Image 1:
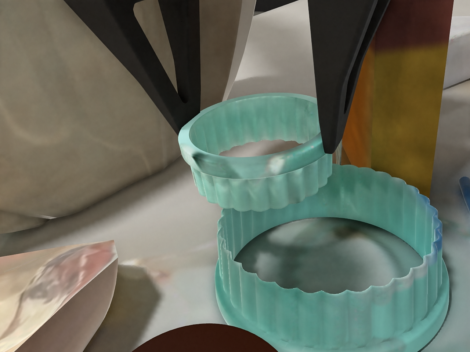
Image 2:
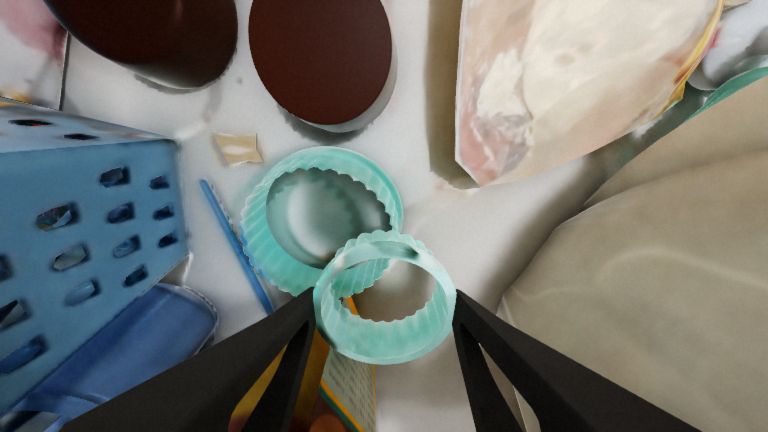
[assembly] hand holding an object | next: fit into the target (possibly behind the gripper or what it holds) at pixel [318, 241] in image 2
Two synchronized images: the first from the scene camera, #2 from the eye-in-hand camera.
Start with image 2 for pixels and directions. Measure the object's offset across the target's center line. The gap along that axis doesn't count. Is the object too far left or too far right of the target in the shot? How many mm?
Right, 39 mm

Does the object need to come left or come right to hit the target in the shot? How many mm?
Left, 39 mm

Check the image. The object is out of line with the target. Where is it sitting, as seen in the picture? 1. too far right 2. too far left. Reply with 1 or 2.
1

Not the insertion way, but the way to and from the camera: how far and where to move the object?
15 mm closer to the camera

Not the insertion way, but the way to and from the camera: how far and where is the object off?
15 mm too far from the camera
